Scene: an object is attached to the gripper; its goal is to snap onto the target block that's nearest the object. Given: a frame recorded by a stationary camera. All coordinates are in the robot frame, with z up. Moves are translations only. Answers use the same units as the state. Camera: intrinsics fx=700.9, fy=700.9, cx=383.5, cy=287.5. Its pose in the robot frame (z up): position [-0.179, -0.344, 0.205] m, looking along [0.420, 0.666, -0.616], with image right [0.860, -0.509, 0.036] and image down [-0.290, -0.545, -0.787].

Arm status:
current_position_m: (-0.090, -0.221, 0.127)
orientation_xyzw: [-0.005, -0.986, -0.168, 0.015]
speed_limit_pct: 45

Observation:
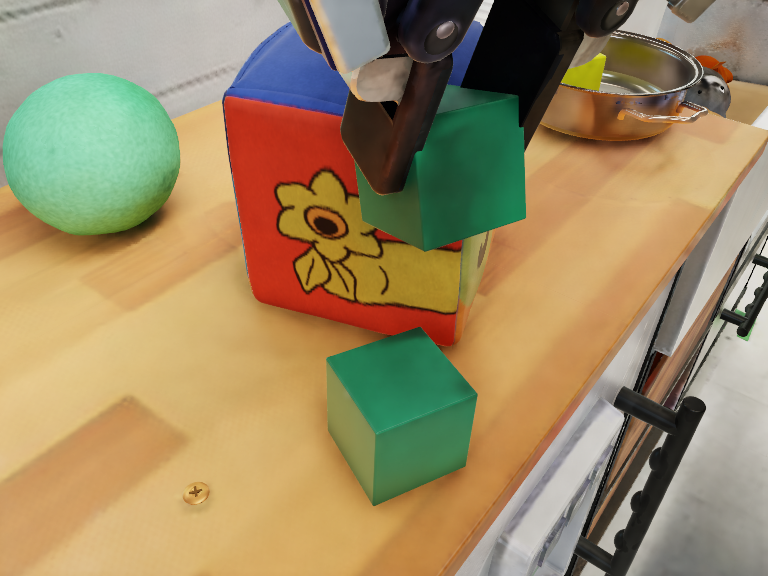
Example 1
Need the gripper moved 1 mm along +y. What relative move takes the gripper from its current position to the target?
(0.000, 0.001, 0.000)
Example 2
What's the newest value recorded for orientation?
[-0.005, -0.986, -0.168, 0.015]
